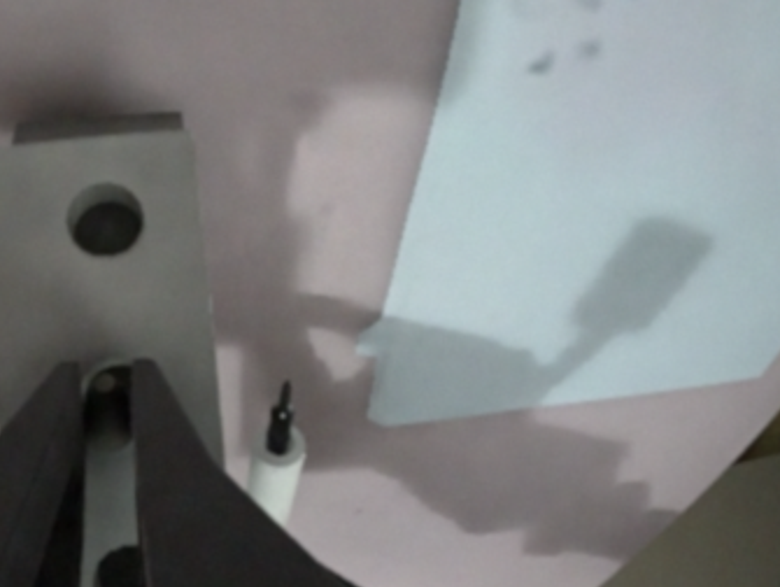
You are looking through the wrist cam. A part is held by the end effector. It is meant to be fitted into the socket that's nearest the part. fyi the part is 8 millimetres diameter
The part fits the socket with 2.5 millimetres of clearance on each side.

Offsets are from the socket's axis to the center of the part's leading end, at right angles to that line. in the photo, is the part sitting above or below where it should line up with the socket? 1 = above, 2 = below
2
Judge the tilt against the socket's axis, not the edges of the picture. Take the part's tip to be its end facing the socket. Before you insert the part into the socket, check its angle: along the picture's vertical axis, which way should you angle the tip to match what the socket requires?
Up
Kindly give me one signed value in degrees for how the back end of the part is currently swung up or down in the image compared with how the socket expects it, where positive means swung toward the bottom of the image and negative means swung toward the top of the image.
-23°
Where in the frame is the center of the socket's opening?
[118, 399]
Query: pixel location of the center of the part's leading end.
[109, 429]
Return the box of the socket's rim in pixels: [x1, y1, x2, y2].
[77, 359, 159, 440]
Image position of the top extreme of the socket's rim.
[118, 358]
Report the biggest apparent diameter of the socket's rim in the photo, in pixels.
83 px
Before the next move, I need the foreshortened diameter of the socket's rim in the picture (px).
81 px
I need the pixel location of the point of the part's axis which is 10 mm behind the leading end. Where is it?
[106, 401]
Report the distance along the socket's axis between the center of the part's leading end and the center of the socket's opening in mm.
Hard to tell when looking along the axis: probably 0 to 7 mm. A side view would help.
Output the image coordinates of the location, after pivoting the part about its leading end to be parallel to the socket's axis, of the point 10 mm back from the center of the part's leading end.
[104, 430]
